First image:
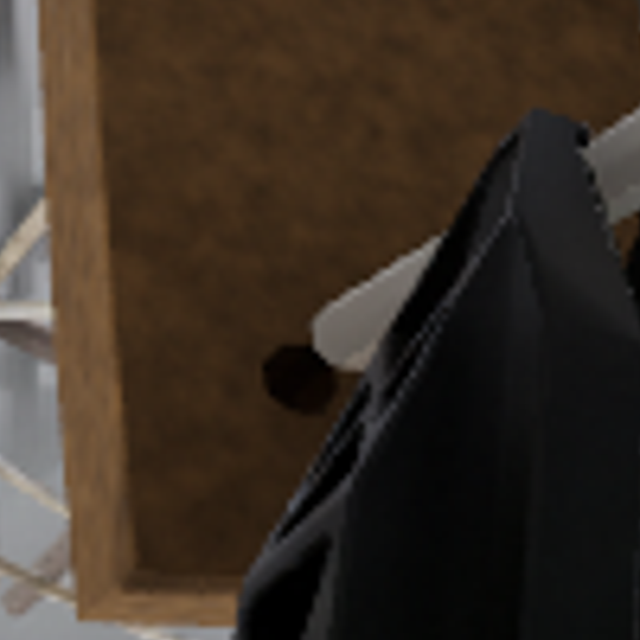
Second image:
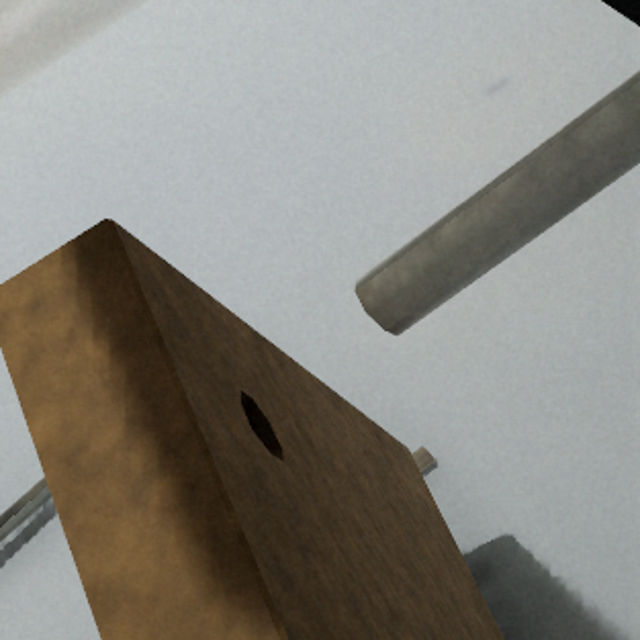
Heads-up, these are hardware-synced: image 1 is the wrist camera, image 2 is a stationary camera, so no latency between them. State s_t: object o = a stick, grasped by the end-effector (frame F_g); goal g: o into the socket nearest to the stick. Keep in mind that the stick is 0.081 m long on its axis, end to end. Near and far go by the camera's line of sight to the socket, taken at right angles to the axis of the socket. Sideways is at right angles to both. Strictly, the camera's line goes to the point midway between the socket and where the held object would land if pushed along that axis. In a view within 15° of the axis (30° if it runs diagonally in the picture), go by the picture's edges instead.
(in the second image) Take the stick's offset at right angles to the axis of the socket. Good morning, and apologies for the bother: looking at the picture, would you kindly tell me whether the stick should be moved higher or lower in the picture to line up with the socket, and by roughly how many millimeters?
Lower, by 4.8 mm
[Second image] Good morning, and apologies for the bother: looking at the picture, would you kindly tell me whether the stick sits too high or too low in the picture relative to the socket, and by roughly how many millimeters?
Too high, by 4.8 mm
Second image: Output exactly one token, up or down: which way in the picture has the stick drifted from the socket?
up
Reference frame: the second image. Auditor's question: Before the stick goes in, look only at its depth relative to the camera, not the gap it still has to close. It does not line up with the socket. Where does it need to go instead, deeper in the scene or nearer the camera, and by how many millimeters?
Deeper in the scene, 1.4 mm
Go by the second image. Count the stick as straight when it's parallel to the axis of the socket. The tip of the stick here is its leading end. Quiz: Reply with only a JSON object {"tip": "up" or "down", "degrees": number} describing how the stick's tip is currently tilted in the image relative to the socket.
{"tip": "down", "degrees": 6}
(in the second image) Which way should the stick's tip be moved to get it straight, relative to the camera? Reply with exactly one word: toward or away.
toward
